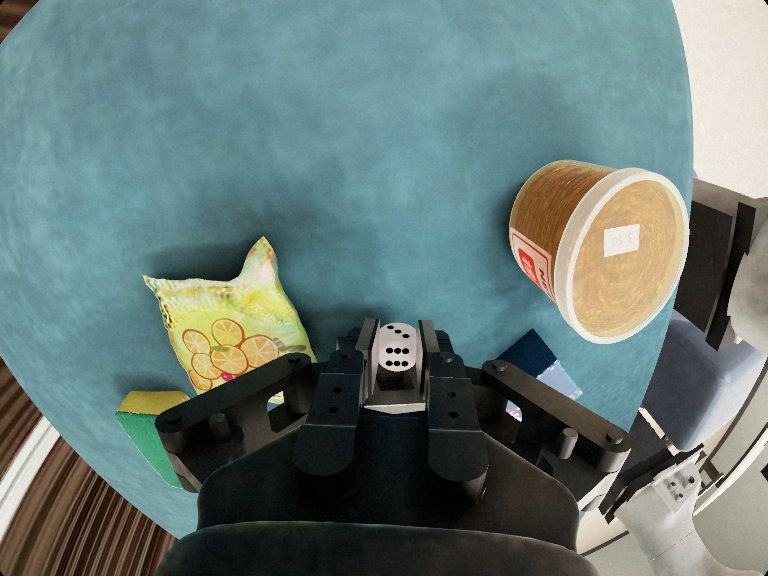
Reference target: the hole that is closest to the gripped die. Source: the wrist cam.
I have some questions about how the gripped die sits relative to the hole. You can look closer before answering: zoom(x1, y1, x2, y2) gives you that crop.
zoom(330, 310, 430, 410)
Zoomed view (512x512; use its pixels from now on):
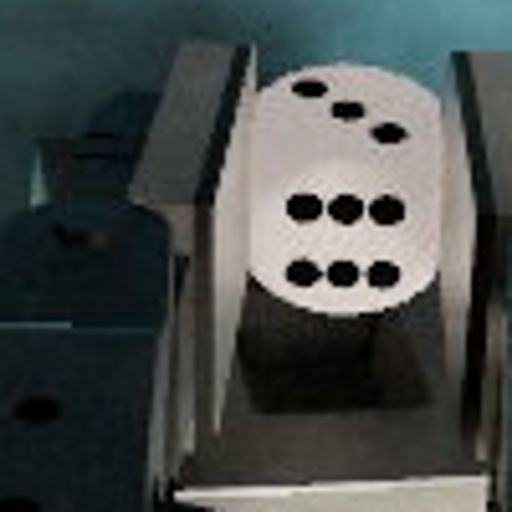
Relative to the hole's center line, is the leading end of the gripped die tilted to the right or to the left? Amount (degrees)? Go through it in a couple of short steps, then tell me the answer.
Leading end at (342, 260)
10 mm back along its center line: (345, 178)
If it were straight, that would be at (359, 180)
The difference has a component of 14.3 px to the left
At about 10.4 px/mm, that's 14.3 / 10.4 = 1.4 mm
Its rear end leans asin(1.4 / 10) = 8° that way, so its leading end points to the right
Answer: right, 8°
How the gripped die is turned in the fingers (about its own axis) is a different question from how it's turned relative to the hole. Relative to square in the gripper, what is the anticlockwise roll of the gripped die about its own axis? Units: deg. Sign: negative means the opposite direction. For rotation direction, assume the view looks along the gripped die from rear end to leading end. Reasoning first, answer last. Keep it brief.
Across its leading end, its midline runs from (253, 257) to (430, 263)
Square in the fingers, that would run from (253, 256) to (430, 264)
So it's rolled about 1° anticlockwise
Answer: 1
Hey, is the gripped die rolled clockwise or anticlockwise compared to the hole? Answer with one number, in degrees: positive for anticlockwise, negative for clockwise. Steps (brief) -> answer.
Across its leading end, its midline runs from (253, 257) to (430, 263)
Matched to the hole, that would run from (254, 271) to (427, 250)
So it's rolled about 14° clockwise
Answer: -14
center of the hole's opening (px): (325, 349)
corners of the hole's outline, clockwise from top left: (219, 291), (389, 289), (436, 407), (253, 415)
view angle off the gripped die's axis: 53°
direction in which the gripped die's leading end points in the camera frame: [-0.01, 0.91, 0.42]
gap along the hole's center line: 9.8 mm
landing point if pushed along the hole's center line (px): (325, 334)
